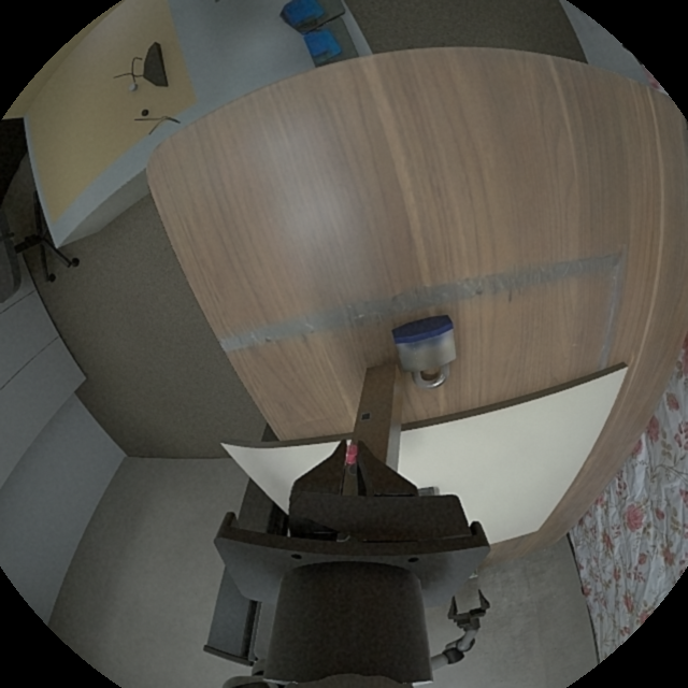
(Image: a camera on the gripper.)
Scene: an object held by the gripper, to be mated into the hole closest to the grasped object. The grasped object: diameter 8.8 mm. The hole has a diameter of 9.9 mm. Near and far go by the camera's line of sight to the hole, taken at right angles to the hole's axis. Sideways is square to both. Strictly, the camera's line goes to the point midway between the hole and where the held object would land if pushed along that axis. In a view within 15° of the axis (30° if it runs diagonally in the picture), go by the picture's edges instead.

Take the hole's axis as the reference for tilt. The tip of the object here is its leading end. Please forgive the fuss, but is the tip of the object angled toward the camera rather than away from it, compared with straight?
No

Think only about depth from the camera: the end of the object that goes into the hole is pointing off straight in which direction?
Away from the camera

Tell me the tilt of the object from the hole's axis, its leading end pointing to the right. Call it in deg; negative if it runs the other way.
-20

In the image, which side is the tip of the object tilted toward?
Left
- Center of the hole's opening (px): (355, 468)
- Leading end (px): (350, 459)
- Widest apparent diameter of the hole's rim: 14 px
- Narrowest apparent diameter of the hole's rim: 10 px
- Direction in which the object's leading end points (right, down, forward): [-0.04, 0.82, 0.57]
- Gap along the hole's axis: 11.4 mm
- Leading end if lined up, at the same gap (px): (350, 460)
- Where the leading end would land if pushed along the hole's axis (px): (356, 468)
